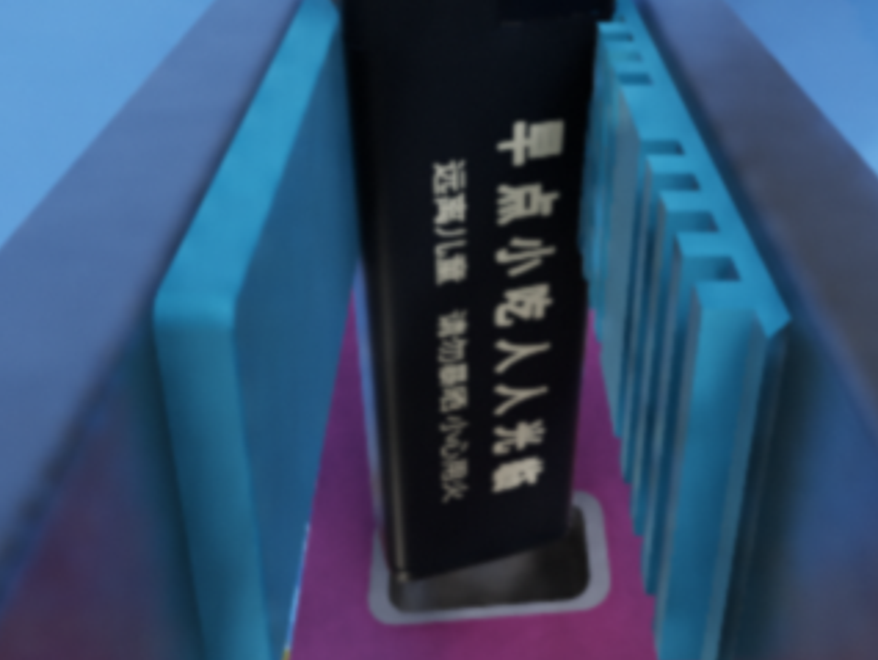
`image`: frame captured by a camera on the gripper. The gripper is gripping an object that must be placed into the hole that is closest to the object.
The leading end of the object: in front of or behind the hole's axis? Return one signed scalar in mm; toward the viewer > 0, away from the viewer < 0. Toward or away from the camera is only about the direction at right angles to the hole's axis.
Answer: -3.0
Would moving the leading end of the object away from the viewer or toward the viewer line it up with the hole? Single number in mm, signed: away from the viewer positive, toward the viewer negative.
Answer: -3.0
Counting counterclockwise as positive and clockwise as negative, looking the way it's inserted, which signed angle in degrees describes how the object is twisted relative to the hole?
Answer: 16°
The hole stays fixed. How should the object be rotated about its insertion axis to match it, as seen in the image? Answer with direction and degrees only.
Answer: clockwise 16 degrees
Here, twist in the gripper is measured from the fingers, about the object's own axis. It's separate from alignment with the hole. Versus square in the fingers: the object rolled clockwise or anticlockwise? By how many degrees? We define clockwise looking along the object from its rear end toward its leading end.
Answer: 16° anticlockwise
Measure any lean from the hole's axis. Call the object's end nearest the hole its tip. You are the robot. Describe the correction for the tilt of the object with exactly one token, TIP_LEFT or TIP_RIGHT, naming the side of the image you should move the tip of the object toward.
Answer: TIP_RIGHT
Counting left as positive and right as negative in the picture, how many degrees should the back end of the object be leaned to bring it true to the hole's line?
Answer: 8°
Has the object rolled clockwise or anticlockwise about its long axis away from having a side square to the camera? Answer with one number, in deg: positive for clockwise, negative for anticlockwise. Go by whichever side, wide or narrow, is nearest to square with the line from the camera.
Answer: -16
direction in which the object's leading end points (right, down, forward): [-0.01, 0.81, 0.58]
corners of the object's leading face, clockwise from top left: [370, 506], [542, 464], [576, 543], [391, 592]
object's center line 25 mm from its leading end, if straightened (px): [435, 365]
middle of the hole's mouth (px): [487, 554]
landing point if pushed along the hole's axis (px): [473, 533]
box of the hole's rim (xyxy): [386, 498, 592, 614]
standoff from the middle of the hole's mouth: 1.5 mm
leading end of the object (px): [471, 524]
